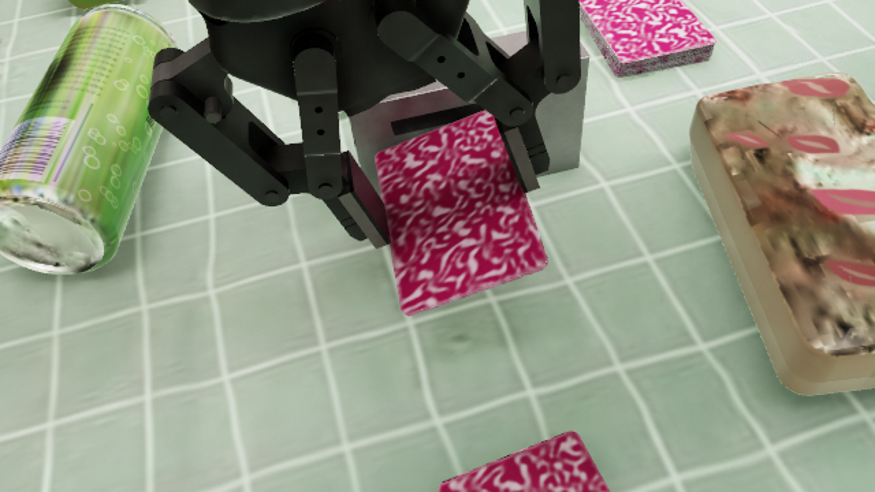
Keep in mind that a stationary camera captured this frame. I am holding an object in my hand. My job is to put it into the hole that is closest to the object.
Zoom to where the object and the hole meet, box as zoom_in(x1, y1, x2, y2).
zoom_in(200, 0, 570, 370)
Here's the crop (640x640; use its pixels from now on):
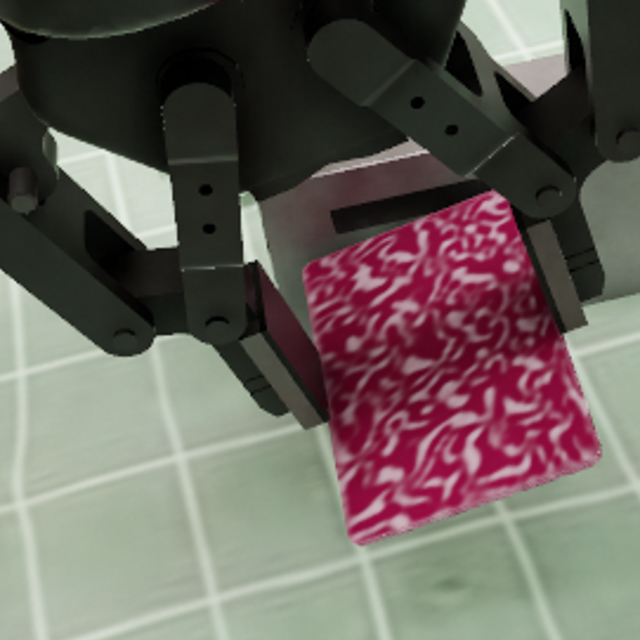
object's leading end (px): [406, 224]
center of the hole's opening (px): [453, 196]
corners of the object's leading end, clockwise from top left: [304, 261], [506, 181], [509, 187], [308, 266]
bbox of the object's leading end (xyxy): [304, 181, 509, 266]
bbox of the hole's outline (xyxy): [329, 157, 572, 235]
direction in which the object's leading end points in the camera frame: [-0.17, -0.77, 0.62]
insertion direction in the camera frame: [-0.24, -0.73, 0.64]
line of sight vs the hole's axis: 41°
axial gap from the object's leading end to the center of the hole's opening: 3 mm
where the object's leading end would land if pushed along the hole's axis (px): [403, 216]
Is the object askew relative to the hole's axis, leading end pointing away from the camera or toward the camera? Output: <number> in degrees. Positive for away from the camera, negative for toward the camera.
-1
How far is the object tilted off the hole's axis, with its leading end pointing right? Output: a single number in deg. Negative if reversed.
4
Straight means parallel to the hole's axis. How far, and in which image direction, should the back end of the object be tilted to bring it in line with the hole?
4° to the right
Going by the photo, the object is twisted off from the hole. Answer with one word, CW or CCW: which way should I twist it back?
CW
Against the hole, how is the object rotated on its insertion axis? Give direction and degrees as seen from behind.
Anticlockwise 15°
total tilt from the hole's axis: 4°
